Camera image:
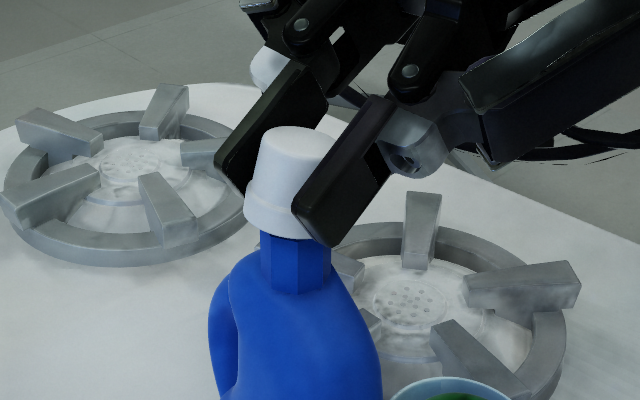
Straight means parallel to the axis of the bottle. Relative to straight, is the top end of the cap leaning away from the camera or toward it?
It leans 9 degrees away from the camera.
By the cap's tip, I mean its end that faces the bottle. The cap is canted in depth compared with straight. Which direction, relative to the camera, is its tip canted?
Toward the camera
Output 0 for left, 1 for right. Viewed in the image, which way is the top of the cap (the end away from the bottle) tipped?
1
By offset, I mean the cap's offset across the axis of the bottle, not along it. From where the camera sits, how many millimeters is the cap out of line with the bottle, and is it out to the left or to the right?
2 mm, to the left
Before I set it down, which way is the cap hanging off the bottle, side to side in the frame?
Left
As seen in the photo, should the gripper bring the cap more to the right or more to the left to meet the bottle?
It should bring it more to the right.
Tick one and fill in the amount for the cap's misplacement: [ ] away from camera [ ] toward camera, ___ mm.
Toward camera, 4 mm
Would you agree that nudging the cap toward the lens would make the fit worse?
Yes
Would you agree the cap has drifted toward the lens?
Yes
